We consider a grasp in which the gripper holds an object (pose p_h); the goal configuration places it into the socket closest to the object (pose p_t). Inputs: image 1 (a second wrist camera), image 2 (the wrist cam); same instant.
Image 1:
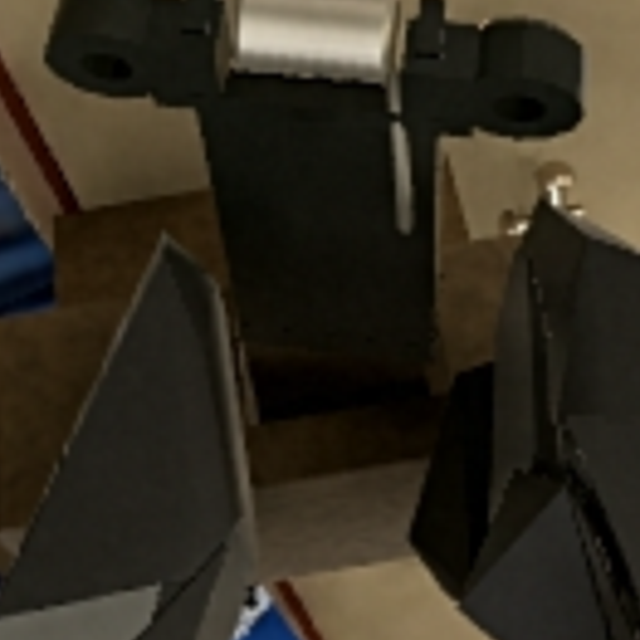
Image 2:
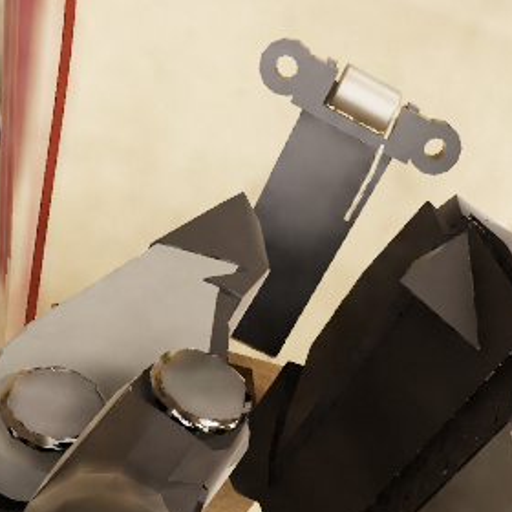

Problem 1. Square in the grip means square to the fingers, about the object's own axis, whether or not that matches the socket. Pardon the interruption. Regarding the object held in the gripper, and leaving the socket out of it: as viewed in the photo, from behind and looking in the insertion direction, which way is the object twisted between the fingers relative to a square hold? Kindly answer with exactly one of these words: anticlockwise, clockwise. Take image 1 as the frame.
clockwise

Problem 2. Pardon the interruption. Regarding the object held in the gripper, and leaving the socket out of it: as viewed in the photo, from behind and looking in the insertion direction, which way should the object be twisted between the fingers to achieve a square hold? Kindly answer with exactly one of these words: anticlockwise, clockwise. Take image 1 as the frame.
anticlockwise

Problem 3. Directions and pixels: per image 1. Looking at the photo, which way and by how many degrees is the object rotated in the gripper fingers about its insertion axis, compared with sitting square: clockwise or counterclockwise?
clockwise, 11°

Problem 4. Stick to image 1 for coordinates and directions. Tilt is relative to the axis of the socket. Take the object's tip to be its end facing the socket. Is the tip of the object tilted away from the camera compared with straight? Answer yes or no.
no

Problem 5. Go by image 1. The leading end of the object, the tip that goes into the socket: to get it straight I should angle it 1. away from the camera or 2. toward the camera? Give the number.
1

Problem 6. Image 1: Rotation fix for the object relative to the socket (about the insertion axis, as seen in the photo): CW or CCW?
CCW

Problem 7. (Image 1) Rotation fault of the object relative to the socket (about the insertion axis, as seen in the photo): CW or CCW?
CW

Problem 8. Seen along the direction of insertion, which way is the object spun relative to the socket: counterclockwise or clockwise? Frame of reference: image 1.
It's spun clockwise.
